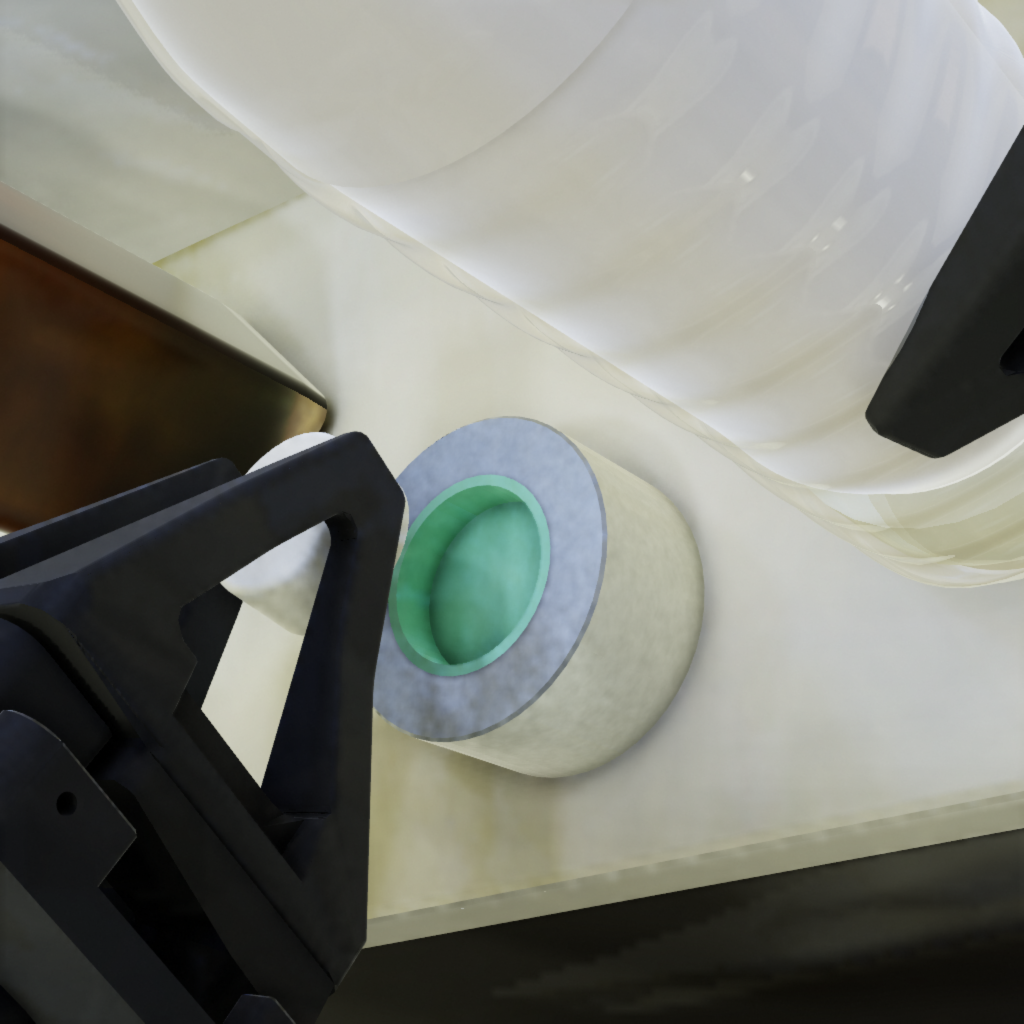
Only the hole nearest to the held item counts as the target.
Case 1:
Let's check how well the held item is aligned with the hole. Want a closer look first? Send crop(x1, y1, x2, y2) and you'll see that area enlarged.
crop(200, 410, 670, 880)
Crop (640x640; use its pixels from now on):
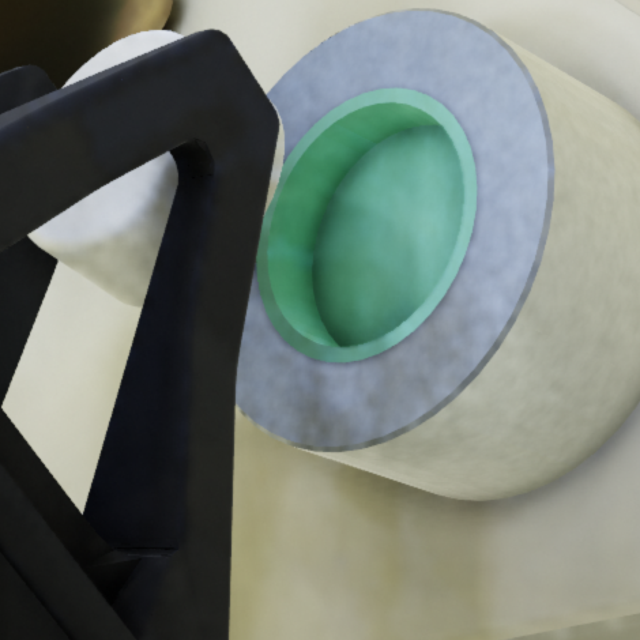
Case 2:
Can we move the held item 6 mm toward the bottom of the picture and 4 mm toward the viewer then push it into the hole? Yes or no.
No. That move goes the wrong way. Swing the held item's back end 10 deg toward the bottom of the picture and 5 deg toward the viewer, pivoting on its leading end. Move the held item 6 mm toward the top of the picture and 4 mm toward the viewer. Then guide it straight in.
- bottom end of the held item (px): (188, 195)
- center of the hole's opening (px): (362, 223)
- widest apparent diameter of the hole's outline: 255 px
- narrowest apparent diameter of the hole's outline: 181 px
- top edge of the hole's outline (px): (414, 106)
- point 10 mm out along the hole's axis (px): (311, 199)
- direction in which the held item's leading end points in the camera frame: [0.60, 0.49, 0.63]
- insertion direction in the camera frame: [0.62, 0.32, 0.72]
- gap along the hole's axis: 25 mm
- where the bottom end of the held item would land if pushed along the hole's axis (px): (325, 254)
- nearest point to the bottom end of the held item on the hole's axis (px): (227, 161)
